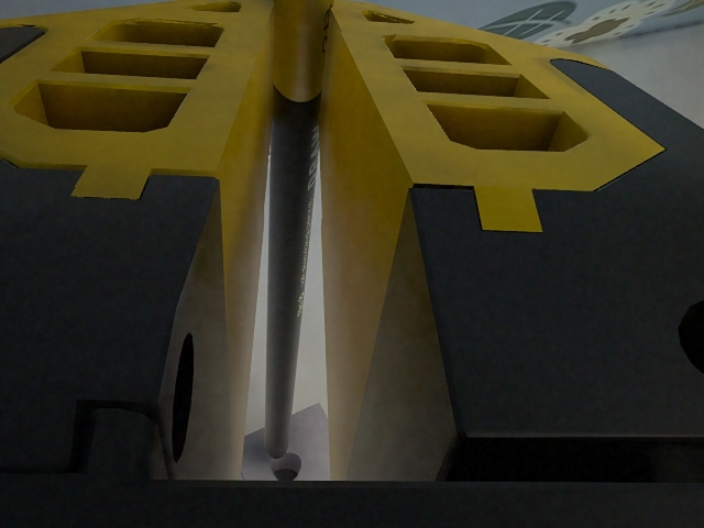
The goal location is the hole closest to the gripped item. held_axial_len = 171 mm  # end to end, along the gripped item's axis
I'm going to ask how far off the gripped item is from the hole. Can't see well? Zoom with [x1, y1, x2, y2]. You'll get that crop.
[190, 408, 310, 528]
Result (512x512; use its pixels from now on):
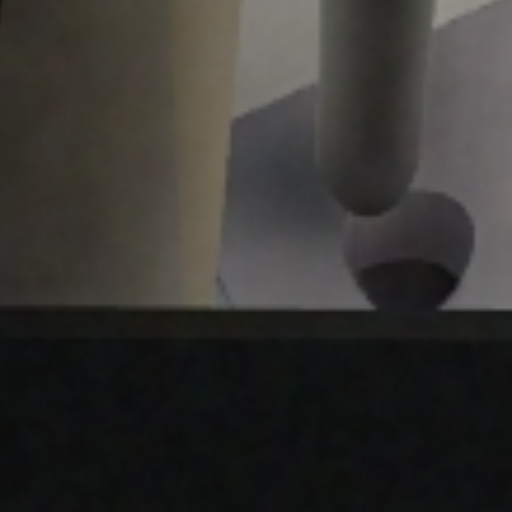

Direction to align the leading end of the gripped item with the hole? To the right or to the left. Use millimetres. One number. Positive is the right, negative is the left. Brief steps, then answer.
Leading end at (368, 163), hole at (408, 249)
Gap along the axis ≈ 4.9 mm
Pushed straight in, it lands at (367, 185)
Its miss has a component of 43.9 px to the left
Scale that way ≈ 14.26 px/mm
Offset = 43.9 / 14.26 = 3.1 mm
=> 3.1

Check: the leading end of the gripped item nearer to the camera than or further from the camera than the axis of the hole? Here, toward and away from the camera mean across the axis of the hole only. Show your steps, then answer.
Leading end at (368, 163), hole at (408, 249)
Gap along the axis ≈ 4.9 mm
Pushed straight in, it lands at (367, 185)
Its miss has a component of 62.5 px further from the camera
Scale that way ≈ 14.01 px/mm
Offset = 62.5 / 14.01 = 4.5 mm
=> further
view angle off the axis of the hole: 17 degrees
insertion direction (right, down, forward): [-0.10, 0.52, 0.85]
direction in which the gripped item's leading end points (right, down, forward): [-0.10, 0.53, 0.84]
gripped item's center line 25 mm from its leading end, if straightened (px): (373, 35)
